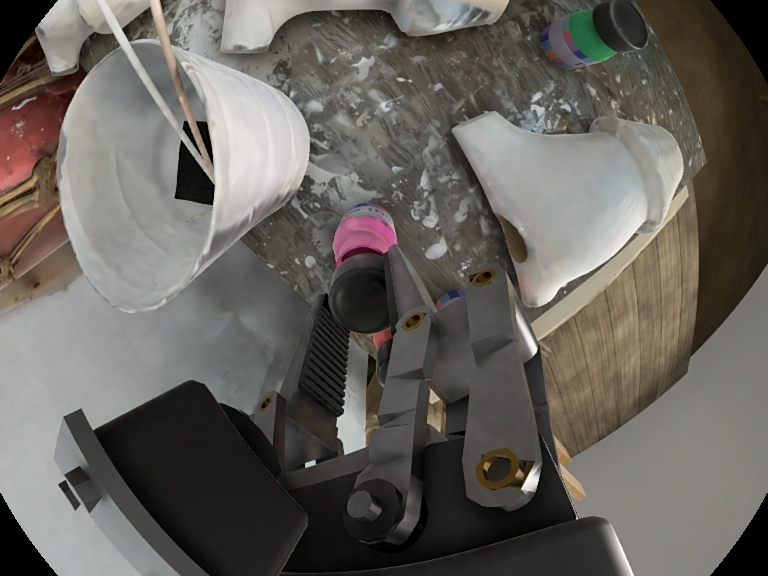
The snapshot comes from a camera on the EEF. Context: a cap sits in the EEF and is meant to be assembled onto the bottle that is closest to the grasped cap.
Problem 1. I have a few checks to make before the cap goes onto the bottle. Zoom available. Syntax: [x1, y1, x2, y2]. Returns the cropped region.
[290, 200, 420, 330]
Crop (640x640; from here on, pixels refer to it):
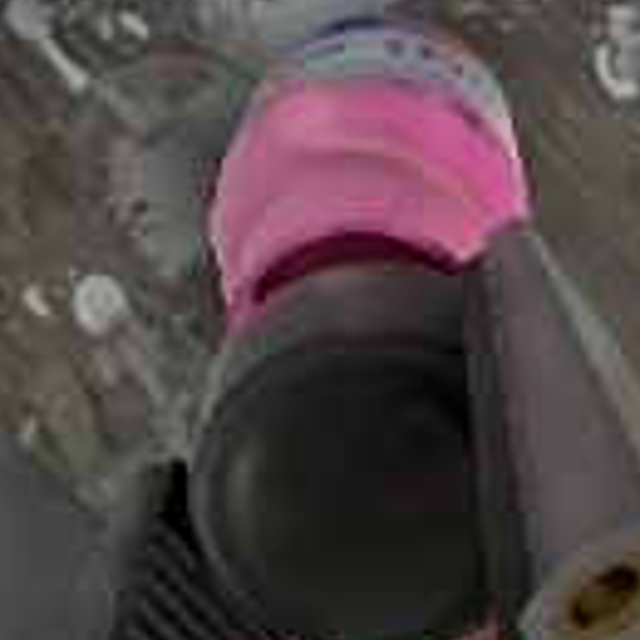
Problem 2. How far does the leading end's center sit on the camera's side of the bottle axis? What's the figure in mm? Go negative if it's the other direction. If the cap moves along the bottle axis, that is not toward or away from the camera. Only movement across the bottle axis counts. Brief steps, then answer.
Leading end at [379, 425], bottle at [358, 350]
Gap along the axis ≈ 3.6 mm
Pushed straight on, it lands at [380, 409]
Its miss has a component of 57.5 px farther from the camera
Scale that way ≈ 8.87 px/mm
Offset = 57.5 / 8.87 = 6.5 mm
Final answer: -6.5
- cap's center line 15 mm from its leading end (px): [377, 499]
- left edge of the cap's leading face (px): [204, 414]
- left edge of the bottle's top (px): [220, 341]
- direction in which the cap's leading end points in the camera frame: [-0.04, -0.46, 0.89]
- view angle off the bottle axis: 24°
